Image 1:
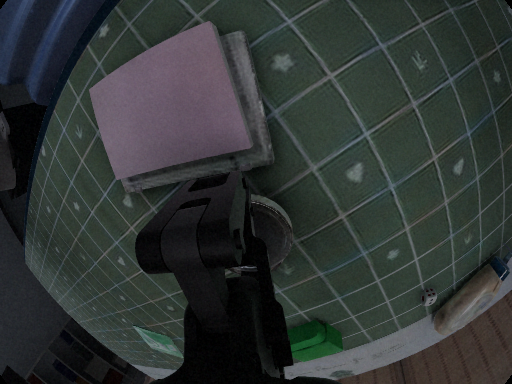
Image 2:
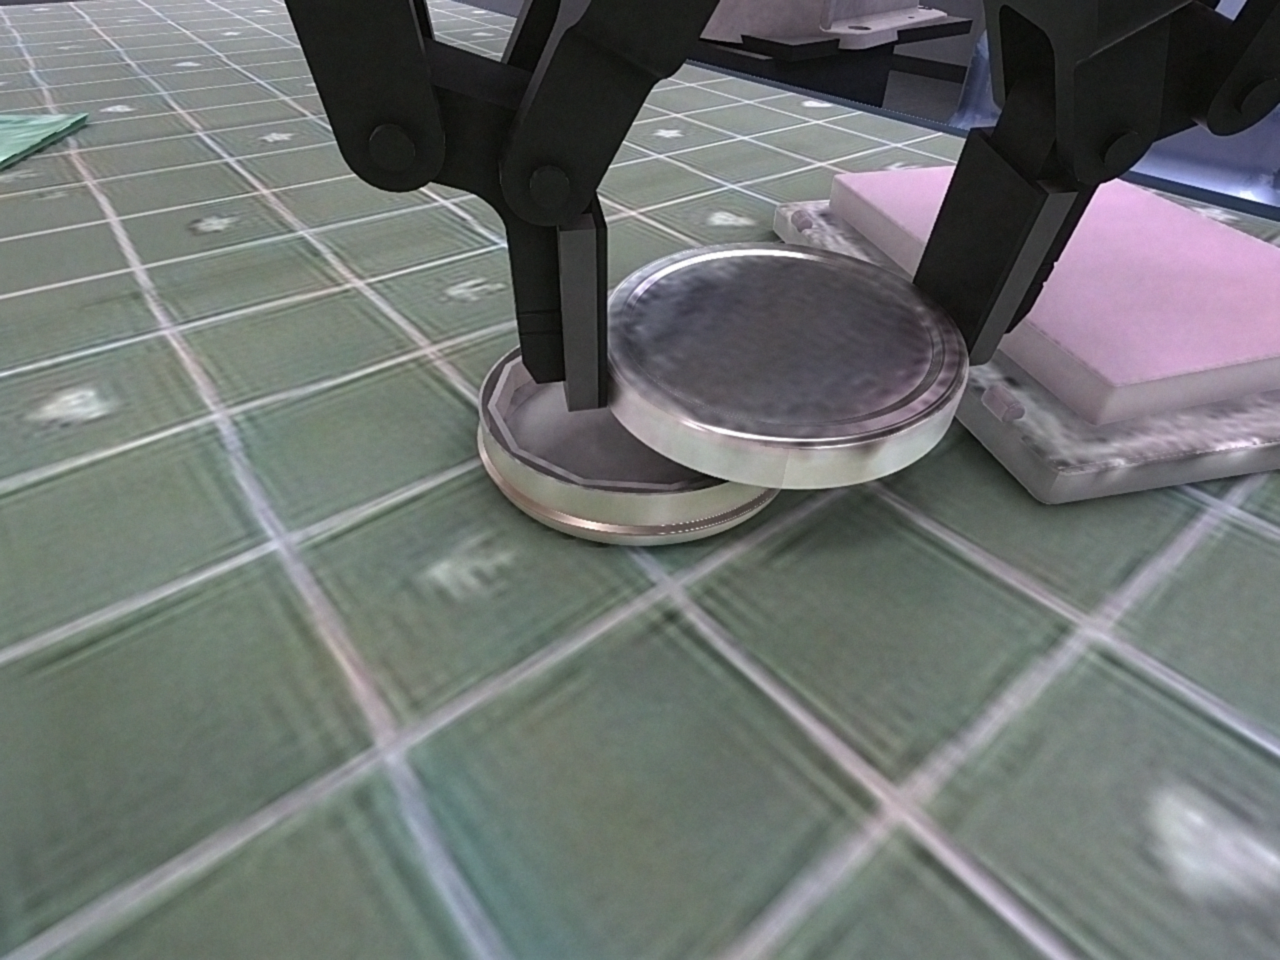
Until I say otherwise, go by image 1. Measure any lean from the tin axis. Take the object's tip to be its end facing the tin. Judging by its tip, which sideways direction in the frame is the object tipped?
Left
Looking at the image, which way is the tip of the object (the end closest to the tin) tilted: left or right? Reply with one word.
left
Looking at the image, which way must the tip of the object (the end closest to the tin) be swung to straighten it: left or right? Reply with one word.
right
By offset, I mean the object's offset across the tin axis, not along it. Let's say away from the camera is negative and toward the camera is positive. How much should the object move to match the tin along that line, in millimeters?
-24.8 mm
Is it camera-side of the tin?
Yes.
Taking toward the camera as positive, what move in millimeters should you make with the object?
-24.8 mm
